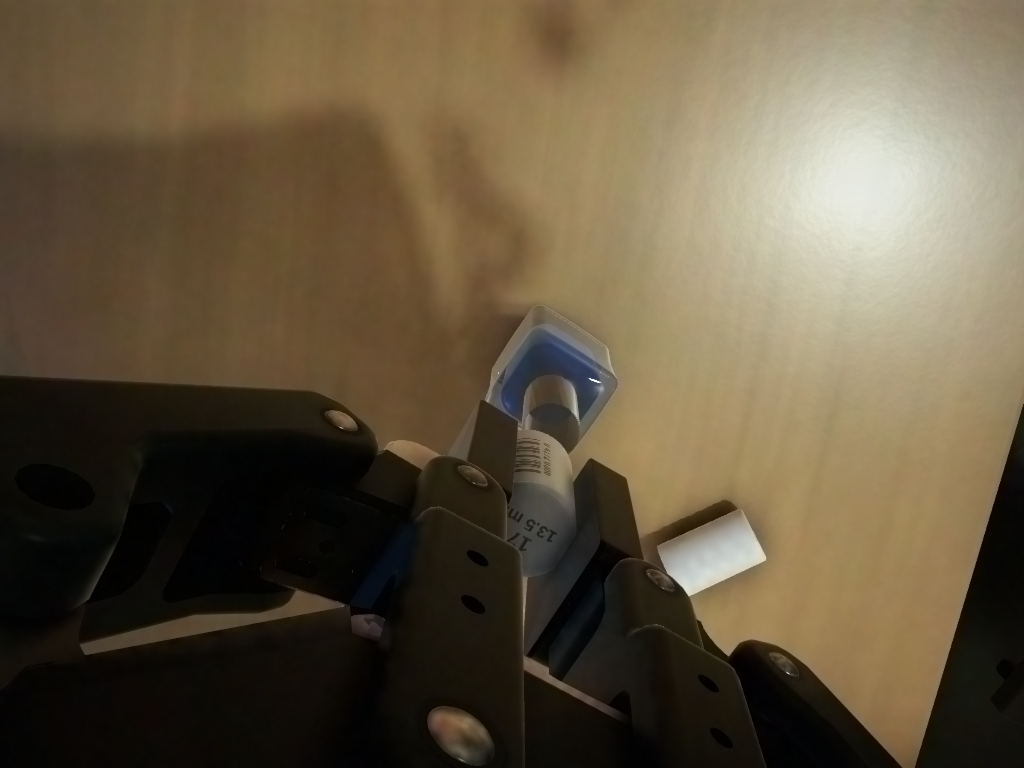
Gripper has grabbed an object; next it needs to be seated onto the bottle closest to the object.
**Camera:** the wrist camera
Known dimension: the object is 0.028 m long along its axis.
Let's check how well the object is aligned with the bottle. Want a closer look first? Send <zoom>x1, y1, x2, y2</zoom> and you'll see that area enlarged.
<zoom>400, 390, 640, 630</zoom>
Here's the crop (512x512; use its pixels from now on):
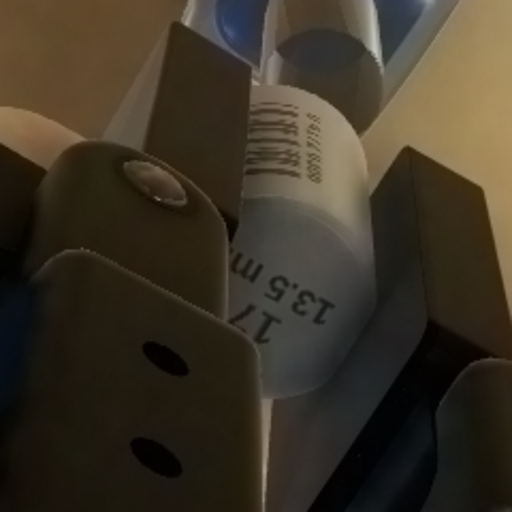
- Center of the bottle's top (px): (321, 87)
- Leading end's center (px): (270, 176)
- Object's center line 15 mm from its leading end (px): (268, 239)
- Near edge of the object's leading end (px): (272, 83)
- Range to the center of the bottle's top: 20.4 cm
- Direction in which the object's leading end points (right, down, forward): [0.03, -0.25, 0.97]
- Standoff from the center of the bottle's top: 32.1 mm
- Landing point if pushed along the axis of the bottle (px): (277, 66)

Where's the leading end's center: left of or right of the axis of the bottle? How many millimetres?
Left, 4.7 mm

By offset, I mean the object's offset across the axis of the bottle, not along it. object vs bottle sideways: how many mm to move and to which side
4.7 mm, right

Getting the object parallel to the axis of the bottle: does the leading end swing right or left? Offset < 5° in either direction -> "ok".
ok

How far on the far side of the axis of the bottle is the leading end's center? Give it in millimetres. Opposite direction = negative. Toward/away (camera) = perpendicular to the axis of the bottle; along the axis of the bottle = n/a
-2.1

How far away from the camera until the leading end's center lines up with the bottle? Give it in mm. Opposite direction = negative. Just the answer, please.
2.1

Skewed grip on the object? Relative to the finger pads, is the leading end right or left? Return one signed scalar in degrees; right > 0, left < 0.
0
